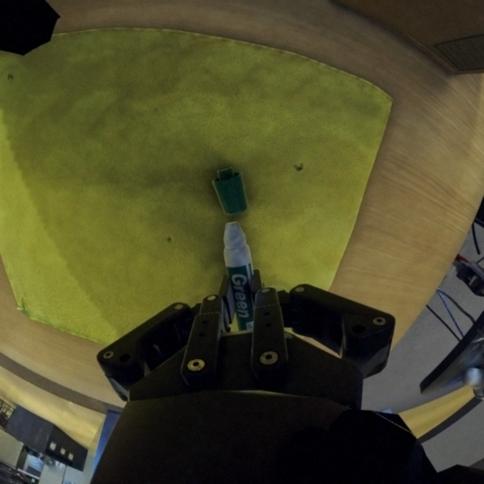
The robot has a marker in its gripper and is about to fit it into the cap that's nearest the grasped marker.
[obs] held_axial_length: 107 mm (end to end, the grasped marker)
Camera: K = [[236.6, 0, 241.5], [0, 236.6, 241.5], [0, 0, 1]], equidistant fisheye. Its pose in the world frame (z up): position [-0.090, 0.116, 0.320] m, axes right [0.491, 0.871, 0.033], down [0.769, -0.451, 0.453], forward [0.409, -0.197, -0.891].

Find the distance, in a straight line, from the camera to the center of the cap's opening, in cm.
15.5 cm

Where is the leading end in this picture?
[231, 222]

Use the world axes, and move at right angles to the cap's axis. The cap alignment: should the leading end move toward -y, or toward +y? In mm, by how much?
+y, 5.0 mm

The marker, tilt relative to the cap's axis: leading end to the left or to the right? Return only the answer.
right

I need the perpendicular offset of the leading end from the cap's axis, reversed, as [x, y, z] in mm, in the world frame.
[1.3, 5.0, -2.1]

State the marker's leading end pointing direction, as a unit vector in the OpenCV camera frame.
[-0.16, -0.97, -0.19]

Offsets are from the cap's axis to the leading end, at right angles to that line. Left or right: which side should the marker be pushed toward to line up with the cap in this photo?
right

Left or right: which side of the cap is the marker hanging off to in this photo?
left

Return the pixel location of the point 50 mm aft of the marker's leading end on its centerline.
[243, 292]

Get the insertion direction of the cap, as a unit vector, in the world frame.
[-0.97, 0.25, 0.01]

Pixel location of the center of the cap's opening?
[236, 209]

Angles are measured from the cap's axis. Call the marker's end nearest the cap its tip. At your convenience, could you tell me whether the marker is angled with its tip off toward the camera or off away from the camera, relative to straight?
Away

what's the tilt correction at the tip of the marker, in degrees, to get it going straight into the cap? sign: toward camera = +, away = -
+16°

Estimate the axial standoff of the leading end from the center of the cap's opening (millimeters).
7.2 mm

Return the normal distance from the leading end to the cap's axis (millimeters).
5.5 mm
